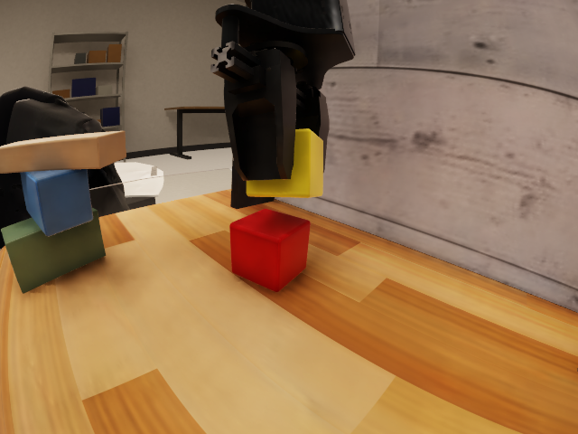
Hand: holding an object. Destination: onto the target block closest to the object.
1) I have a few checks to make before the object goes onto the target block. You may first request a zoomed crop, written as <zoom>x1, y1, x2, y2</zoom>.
<zoom>210, 140, 380, 310</zoom>
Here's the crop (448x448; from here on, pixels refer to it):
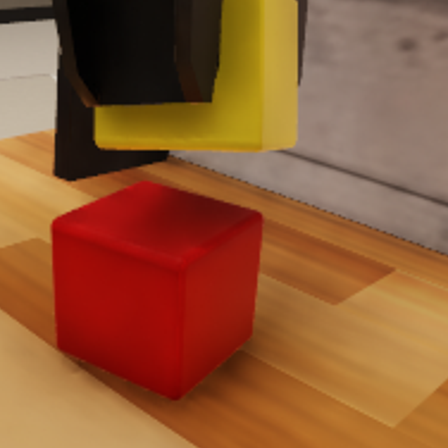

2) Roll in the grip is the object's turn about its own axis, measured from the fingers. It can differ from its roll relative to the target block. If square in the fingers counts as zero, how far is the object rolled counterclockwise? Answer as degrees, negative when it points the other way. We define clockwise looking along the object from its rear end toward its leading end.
+6

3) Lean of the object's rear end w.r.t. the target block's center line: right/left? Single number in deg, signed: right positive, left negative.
-3

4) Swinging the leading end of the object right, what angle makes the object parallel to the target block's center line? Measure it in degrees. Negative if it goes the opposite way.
-3

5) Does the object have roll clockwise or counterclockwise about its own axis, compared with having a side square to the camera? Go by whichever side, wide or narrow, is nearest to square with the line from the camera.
Clockwise

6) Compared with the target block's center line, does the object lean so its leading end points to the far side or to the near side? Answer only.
Near side

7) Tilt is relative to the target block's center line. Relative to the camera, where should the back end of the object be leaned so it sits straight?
Toward the camera

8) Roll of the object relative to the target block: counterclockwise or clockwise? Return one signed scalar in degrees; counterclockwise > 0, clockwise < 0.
+13

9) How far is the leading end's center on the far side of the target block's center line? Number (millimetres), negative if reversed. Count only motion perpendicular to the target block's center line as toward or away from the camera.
+2

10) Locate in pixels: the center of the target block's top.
(160, 213)

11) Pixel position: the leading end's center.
(202, 148)

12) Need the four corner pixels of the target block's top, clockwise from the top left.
(47, 217), (143, 176), (267, 210), (182, 262)

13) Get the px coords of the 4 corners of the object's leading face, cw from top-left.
(92, 148), (158, 144), (297, 147), (260, 152)

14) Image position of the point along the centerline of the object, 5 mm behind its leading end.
(202, 120)

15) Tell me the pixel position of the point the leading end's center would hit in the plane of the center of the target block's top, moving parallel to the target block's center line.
(198, 212)
